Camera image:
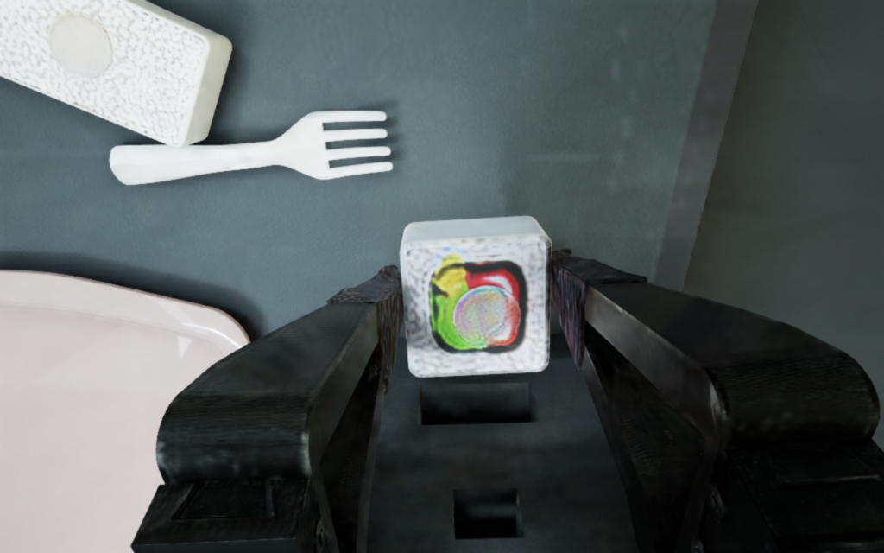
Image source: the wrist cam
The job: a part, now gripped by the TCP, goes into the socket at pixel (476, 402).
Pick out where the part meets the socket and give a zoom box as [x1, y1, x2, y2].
[290, 163, 680, 553]
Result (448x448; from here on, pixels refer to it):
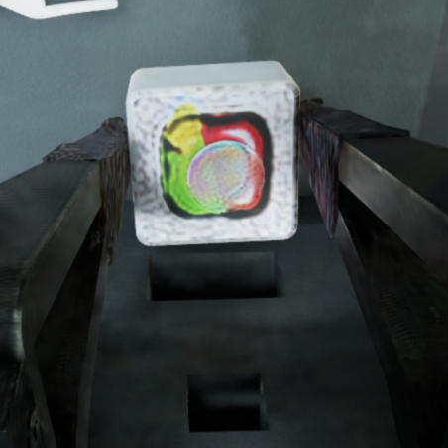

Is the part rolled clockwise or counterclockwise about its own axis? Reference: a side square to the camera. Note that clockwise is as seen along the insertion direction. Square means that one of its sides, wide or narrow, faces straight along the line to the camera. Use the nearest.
Counterclockwise

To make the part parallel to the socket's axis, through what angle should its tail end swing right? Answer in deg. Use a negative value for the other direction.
+1

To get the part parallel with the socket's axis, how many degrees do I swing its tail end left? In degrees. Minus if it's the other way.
-1

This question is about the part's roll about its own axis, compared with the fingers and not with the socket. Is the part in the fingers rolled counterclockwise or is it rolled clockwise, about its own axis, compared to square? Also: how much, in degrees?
Counterclockwise, 1°

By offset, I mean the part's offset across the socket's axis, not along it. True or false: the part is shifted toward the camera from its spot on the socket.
True

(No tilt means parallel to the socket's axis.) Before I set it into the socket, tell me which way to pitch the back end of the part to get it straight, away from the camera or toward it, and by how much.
Toward the camera by 3°

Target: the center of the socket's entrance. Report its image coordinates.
[214, 275]

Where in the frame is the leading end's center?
[214, 225]

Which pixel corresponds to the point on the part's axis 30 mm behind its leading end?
[211, 107]

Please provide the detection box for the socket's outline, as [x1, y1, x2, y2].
[145, 251, 288, 301]

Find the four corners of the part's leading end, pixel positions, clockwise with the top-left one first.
[142, 210], [281, 204], [296, 242], [139, 249]

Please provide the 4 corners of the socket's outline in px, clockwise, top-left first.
[148, 254], [276, 251], [288, 297], [145, 301]

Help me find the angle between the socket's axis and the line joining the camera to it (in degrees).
57°

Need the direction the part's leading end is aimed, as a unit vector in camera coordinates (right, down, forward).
[0.04, 0.95, 0.31]

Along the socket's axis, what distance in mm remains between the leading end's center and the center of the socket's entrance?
26 mm

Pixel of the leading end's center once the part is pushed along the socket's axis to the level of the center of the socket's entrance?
[215, 314]

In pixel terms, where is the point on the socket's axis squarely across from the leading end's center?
[213, 192]
